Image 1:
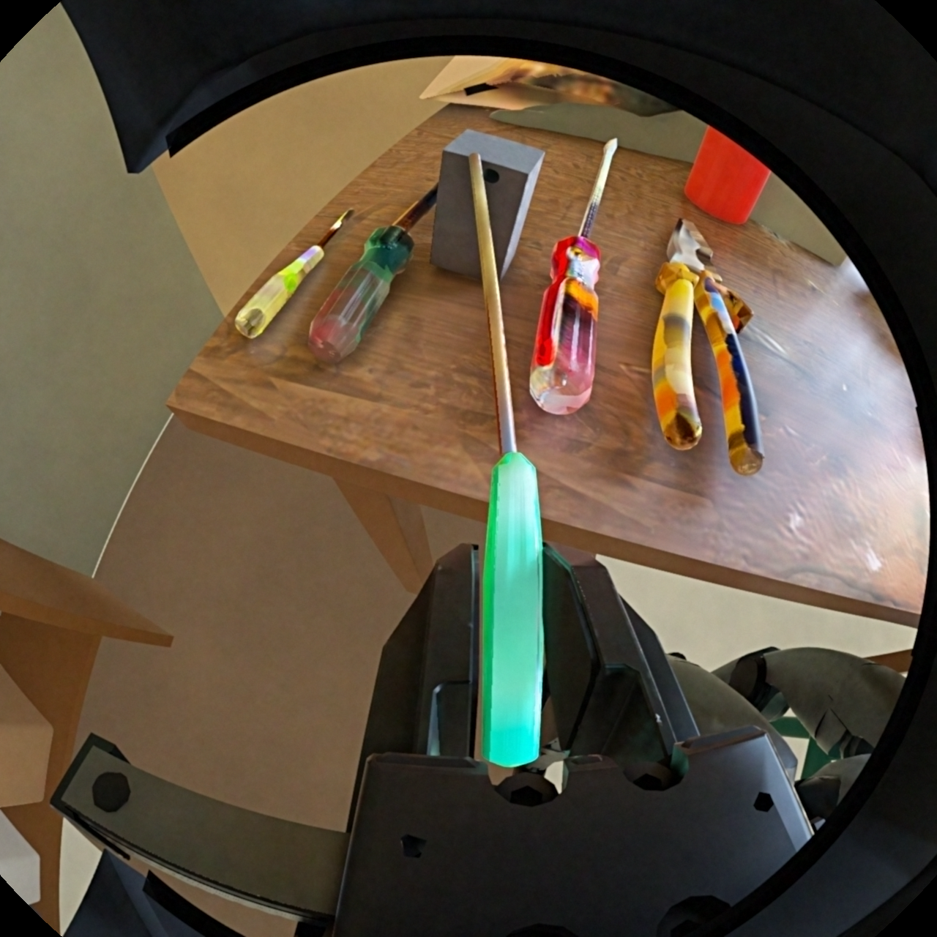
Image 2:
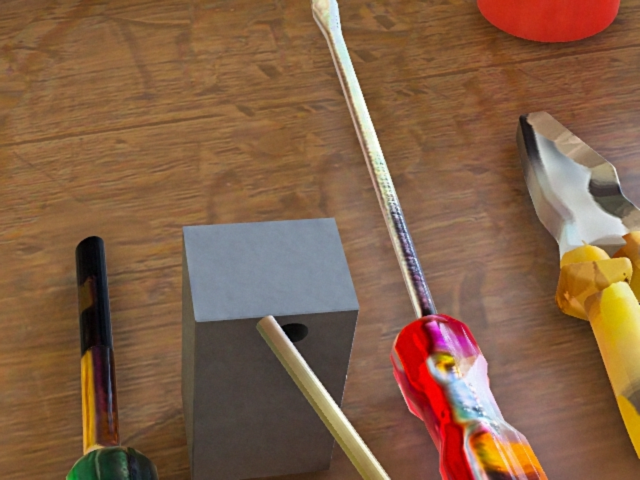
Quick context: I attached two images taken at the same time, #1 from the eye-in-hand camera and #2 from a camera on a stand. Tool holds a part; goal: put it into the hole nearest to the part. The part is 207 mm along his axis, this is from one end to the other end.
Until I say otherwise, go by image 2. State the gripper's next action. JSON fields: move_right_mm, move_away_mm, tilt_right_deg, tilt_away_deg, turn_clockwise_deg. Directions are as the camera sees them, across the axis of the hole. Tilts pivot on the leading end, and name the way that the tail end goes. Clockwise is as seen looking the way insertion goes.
{"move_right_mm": 5.8, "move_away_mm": 10.2, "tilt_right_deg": -19, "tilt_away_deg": -12, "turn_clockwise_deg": 0}
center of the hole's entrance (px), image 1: x=490, y=175
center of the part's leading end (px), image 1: x=474, y=156
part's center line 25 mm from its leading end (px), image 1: x=475, y=190
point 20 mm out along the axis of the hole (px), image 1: x=475, y=194
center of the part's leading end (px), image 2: x=264, y=321
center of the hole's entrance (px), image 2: x=291, y=333
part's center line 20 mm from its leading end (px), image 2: x=308, y=390
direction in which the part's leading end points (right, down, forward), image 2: [-0.51, -0.72, 0.47]
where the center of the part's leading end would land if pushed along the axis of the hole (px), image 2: x=262, y=310
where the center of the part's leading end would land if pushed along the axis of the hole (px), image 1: x=476, y=153
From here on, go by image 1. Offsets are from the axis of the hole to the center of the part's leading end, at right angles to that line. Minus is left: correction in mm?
6.3 mm
